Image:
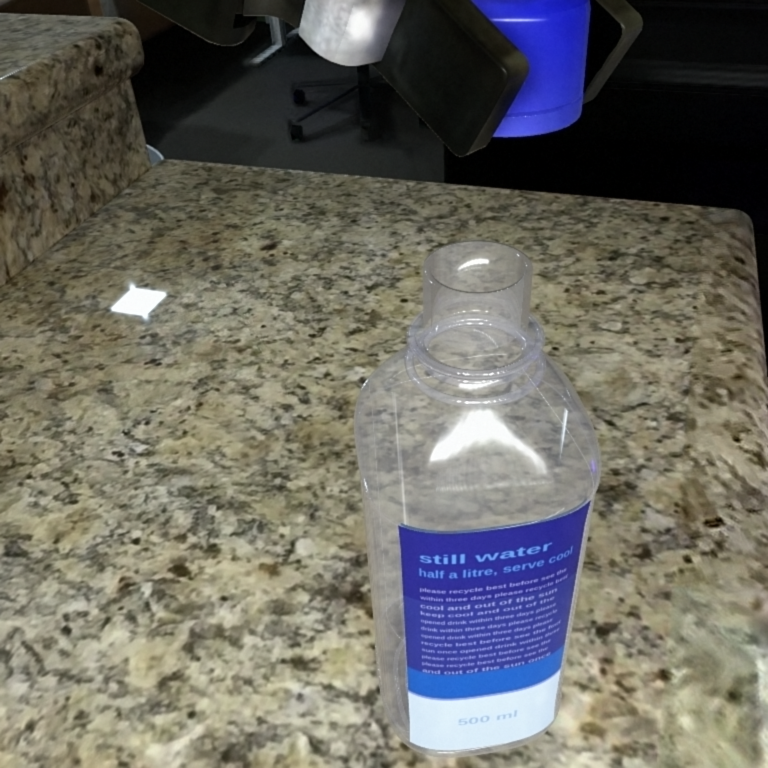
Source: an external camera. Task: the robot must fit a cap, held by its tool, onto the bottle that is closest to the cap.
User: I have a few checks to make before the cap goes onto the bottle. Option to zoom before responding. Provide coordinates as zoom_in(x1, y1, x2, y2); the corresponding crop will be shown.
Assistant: zoom_in(290, 0, 700, 410)
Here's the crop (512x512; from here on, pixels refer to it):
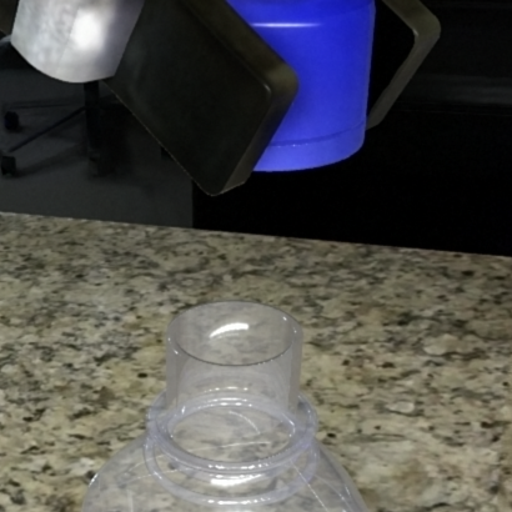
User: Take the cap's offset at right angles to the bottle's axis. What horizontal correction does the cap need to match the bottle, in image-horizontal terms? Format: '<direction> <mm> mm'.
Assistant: left 4.8 mm
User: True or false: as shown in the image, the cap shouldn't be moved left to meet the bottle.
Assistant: False
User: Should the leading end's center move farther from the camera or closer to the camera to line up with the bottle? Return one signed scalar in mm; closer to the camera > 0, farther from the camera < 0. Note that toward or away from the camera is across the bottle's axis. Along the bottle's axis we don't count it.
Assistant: 6.3
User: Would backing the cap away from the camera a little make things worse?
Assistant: Yes
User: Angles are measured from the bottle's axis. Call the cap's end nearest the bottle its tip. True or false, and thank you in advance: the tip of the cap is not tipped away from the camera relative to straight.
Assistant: True
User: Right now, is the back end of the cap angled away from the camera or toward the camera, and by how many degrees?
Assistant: Away from the camera, 2 degrees
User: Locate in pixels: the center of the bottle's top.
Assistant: (233, 333)
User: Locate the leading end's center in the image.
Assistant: (269, 139)
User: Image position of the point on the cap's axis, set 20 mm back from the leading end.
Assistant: (275, 9)
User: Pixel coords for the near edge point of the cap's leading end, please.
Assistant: (269, 172)
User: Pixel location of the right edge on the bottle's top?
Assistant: (303, 334)
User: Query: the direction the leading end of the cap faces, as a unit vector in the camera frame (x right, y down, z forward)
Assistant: [0.04, 0.80, 0.60]
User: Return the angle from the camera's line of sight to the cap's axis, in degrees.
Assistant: 72°
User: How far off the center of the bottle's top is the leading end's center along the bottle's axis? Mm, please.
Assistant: 33.5 mm
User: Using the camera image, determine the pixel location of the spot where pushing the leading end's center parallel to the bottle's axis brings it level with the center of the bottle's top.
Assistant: (260, 316)
